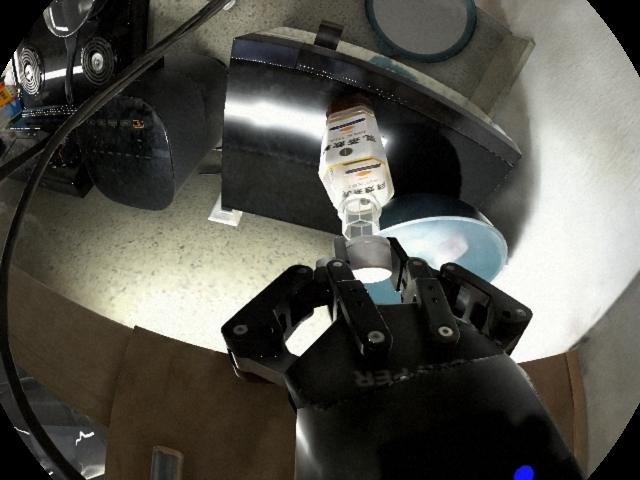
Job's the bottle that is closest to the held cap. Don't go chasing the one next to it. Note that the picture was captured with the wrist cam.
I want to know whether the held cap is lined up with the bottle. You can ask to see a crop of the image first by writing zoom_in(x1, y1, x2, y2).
zoom_in(320, 210, 420, 310)
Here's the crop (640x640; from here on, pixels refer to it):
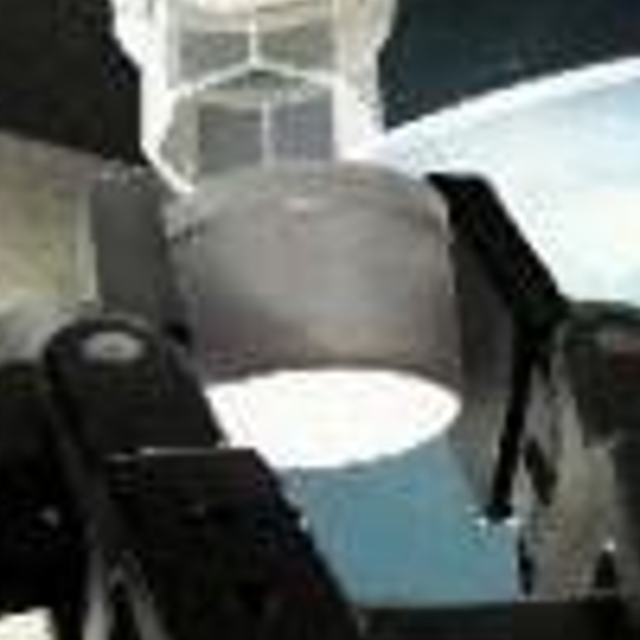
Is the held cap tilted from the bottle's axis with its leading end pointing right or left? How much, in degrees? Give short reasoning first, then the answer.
Leading end at x=298, y=225
20 mm back along its center line: x=310, y=406
If it were straight, that would be at x=306, y=386
The difference has a component of 3.6 px right
At about 10.08 px/mm, that's 3.6 / 10.08 = 0.4 mm
Its rear end leans asin(0.4 / 20) = 1° that way, so its leading end points left
=> left, 1 degree
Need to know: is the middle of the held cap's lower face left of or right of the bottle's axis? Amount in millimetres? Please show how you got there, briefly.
Leading end at x=298, y=225, bottle at x=263, y=143
Gap along the axis ≈ 11.5 mm
Pushed straight on, it lands at x=293, y=142
Its miss has a component of 29.7 px right
Scale that way ≈ 9.09 px/mm
Offset = 29.7 / 9.09 = 3.3 mm
=> right, 3.3 mm
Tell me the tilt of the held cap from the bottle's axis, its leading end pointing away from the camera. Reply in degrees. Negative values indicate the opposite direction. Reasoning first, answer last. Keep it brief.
If it were straight, the held cap would be seen about 52° from end-on
It's seen about 66° from end-on
Its rear end leans 66 - 52 = 14° farther from the camera, so its leading end points closer to the camera
=> -14
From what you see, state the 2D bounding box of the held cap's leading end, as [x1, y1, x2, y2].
[147, 157, 447, 282]
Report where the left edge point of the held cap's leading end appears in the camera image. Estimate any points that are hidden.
x=147, y=235
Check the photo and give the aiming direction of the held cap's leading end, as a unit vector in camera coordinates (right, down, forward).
[0.01, -0.90, 0.43]
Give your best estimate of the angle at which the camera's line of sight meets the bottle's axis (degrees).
49 degrees
